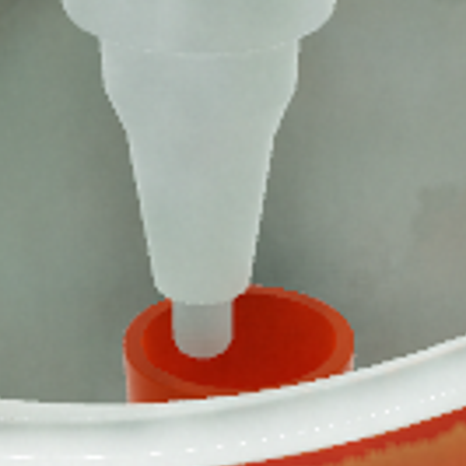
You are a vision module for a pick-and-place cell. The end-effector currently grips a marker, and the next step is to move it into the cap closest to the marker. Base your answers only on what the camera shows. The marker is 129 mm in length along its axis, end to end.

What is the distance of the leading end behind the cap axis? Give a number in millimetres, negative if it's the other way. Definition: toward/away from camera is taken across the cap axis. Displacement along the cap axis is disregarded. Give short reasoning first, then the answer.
Leading end at [203, 350], cap at [239, 339]
Gap along the axis ≈ 0.1 mm
Pushed straight in, it lands at [203, 351]
Its miss has a component of 11.3 px toward the viewer
Scale that way ≈ 7.49 px/mm
Offset = 11.3 / 7.49 = 1.5 mm
Final answer: -1.5
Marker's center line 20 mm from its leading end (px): [200, 70]
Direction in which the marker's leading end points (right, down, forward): [-0.06, 0.89, 0.46]
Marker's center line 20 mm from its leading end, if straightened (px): [199, 70]
